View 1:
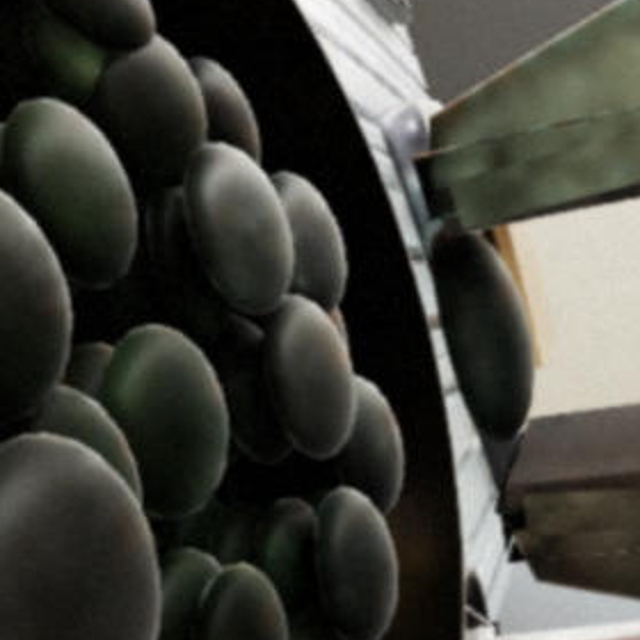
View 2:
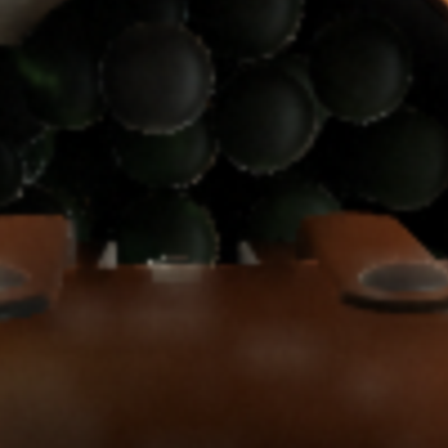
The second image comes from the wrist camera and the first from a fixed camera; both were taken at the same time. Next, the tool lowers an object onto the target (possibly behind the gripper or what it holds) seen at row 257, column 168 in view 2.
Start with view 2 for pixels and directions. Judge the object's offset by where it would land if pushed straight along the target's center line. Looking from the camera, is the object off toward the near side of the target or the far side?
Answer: Far side

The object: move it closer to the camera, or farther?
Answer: Closer

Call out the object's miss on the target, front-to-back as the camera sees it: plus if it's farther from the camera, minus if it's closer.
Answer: +2 mm
